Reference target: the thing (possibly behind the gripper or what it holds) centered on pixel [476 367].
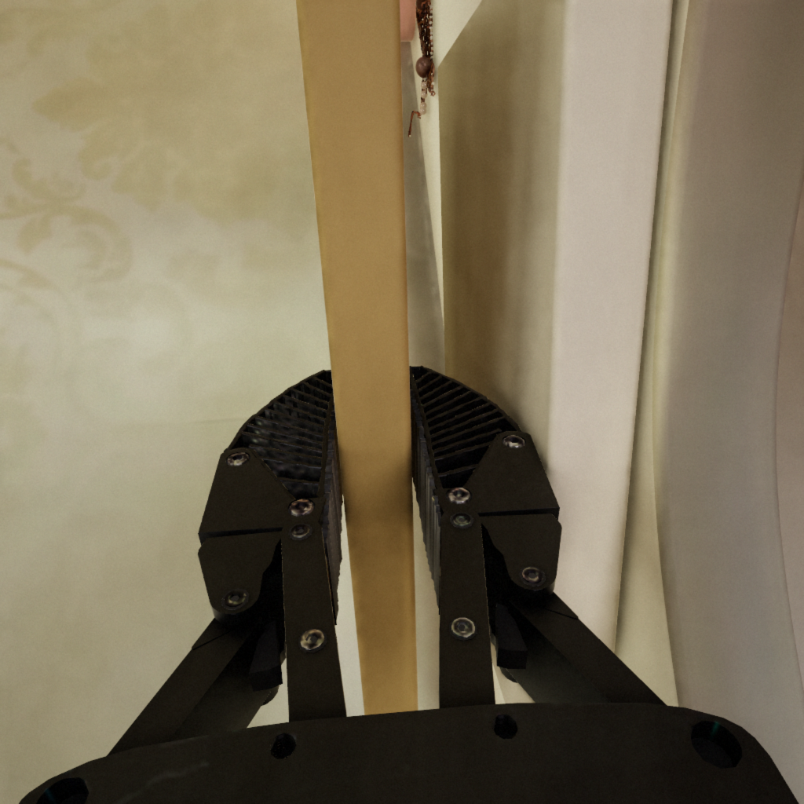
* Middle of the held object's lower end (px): (393, 344)
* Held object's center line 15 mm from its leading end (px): (352, 347)
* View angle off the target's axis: 79 degrees
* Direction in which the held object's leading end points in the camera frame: [1.00, -0.06, 0.05]
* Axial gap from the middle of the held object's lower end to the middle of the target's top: 28 mm
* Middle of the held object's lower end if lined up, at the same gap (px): (398, 372)
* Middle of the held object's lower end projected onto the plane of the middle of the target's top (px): (468, 339)

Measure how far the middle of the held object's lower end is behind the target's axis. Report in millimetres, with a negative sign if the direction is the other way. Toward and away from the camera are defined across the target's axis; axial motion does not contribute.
+13

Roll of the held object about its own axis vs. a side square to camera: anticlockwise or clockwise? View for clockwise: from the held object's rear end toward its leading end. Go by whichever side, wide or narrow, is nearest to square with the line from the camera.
Clockwise

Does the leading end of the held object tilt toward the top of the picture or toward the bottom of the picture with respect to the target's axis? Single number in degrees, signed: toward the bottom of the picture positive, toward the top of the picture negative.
+1

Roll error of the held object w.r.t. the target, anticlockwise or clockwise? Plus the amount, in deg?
Clockwise, 9 degrees

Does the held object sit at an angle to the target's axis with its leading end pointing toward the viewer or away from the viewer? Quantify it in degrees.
Toward, 1 degree
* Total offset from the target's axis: 16 mm
